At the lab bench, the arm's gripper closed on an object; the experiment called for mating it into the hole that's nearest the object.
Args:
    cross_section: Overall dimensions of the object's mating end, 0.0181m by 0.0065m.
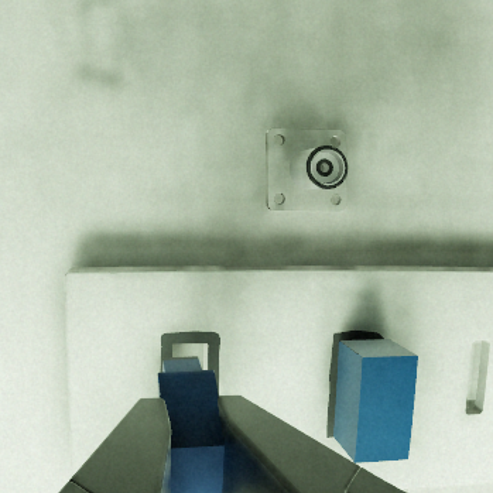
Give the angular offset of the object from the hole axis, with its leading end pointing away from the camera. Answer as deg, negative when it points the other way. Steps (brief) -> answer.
If it were straight, the object would be seen about 18° from end-on
It's seen about 26° from end-on
Its back end leans 26 - 18 = 8° away from the camera, so its leading end points towards the camera
Final answer: -8
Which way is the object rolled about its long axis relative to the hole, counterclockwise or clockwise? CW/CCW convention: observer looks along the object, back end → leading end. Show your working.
Across its leading end, its midline runs from [163, 403] to [198, 401]
Matched to the hole, that would run from [163, 403] to [198, 402]
So it's rolled about 2° counterclockwise
Final answer: counterclockwise
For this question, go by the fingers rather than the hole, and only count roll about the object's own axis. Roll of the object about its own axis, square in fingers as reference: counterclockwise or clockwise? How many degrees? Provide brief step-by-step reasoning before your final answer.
Across its leading end, its midline runs from [163, 403] to [198, 401]
Square in the fingers, that would run from [163, 403] to [198, 402]
So it's rolled about 1° counterclockwise
Final answer: counterclockwise, 1°
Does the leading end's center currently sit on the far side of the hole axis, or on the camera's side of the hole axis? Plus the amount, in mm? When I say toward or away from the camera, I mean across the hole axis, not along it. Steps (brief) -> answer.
Leading end at [180, 402], hole at [189, 389]
Gap along the axis ≈ 14.6 mm
Pushed straight in, it lands at [175, 381]
Its miss has a component of 11.0 px towards the camera
Scale that way ≈ 4.68 px/mm
Offset = 11.0 / 4.68 = 2.4 mm
Final answer: camera's side, 2.4 mm
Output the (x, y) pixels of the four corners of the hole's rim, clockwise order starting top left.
[171, 343], [208, 342], [207, 432], [171, 433]
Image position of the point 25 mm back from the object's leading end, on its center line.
[195, 472]
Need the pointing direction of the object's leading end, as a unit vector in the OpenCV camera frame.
[0.00, -0.33, 0.95]
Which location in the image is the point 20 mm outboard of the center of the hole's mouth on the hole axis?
[199, 420]
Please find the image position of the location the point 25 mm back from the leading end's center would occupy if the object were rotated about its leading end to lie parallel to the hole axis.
[193, 452]
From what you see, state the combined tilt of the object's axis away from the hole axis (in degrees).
8°
